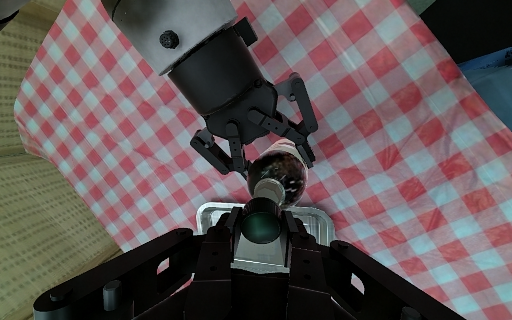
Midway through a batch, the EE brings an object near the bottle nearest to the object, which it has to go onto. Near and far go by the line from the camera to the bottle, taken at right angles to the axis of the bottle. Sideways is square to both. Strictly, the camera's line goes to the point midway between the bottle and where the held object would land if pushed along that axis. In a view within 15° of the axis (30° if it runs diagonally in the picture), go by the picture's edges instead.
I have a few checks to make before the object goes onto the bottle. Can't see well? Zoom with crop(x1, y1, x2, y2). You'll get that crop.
crop(220, 150, 320, 250)
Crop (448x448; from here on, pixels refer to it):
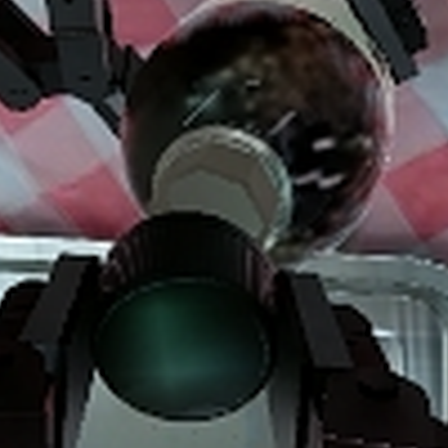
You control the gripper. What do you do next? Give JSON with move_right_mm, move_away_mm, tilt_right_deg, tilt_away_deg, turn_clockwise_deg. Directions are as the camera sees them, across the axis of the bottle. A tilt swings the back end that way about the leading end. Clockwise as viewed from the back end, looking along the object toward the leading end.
{"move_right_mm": -1.7, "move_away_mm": -3.1, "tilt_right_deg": -14, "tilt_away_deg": -4, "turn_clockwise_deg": 0}
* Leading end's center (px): (187, 284)
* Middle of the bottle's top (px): (206, 225)
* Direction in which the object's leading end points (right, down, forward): [0.06, -0.37, 0.93]
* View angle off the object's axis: 37°
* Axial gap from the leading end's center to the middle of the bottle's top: 17 mm
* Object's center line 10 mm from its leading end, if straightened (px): (173, 313)
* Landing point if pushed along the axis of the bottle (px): (207, 243)
